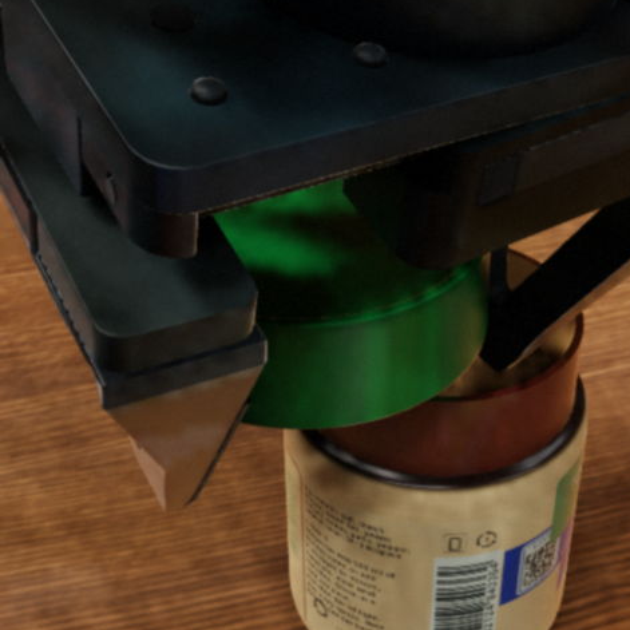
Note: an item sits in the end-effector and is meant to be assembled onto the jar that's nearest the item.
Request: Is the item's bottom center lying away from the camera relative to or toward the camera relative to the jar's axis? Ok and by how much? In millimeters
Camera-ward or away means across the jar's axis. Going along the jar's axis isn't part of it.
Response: 20 mm toward

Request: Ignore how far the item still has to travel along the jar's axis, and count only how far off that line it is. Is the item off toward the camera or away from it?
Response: toward

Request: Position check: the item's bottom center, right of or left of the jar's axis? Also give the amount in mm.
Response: 25 mm left

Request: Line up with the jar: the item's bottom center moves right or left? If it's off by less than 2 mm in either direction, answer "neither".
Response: Right

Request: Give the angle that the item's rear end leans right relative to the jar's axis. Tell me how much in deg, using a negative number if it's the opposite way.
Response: -1

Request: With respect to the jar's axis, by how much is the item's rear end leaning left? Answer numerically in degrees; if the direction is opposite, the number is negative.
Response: 1

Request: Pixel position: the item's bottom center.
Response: (310, 313)

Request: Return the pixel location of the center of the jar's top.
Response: (440, 310)

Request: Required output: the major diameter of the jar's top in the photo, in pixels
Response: 286

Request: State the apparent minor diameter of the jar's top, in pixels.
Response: 165

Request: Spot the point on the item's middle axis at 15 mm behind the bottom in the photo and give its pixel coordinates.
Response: (308, 245)

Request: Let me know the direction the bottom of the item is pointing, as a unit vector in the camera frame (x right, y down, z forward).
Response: [-0.03, 0.81, 0.58]

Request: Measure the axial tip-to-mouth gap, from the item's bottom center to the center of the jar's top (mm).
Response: 13

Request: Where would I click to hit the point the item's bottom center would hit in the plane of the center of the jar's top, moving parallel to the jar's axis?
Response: (311, 367)

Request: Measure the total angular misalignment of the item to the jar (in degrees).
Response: 1
